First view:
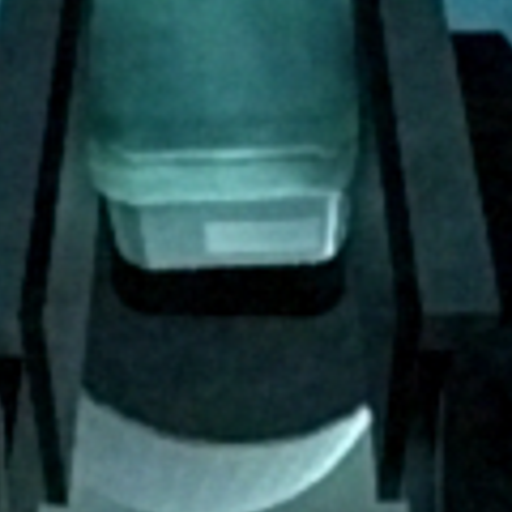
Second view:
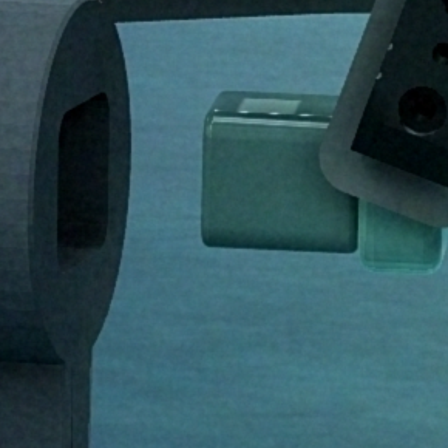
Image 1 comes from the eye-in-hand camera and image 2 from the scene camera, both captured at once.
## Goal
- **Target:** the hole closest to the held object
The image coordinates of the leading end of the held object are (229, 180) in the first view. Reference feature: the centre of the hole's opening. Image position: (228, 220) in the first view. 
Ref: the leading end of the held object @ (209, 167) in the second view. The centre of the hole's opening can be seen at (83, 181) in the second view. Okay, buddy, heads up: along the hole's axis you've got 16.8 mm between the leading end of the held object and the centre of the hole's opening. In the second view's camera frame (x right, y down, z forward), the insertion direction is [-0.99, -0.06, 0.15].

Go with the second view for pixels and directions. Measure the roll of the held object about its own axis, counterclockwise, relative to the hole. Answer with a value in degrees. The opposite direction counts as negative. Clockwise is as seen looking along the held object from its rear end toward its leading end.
0

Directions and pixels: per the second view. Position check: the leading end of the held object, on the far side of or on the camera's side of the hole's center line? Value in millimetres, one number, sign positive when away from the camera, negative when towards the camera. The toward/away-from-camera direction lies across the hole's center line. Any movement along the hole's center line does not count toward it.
1.5

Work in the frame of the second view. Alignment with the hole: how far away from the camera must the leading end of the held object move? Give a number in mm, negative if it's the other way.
-1.5

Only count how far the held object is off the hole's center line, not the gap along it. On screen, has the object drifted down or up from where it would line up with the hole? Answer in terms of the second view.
Up

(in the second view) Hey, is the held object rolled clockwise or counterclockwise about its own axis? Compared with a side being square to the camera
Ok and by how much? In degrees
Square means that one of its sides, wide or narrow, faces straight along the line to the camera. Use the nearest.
Counterclockwise, 10°

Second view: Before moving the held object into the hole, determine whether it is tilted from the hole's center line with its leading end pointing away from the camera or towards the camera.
Towards
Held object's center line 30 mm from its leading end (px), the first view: (219, 34)
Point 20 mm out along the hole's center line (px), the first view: (252, 144)
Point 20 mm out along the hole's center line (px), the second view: (228, 190)
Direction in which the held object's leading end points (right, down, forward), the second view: [-1.00, -0.05, 0.01]
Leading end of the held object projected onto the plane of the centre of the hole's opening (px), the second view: (87, 160)
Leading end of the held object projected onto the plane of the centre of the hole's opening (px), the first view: (210, 241)

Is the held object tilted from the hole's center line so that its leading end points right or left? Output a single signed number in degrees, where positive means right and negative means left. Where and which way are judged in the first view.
8
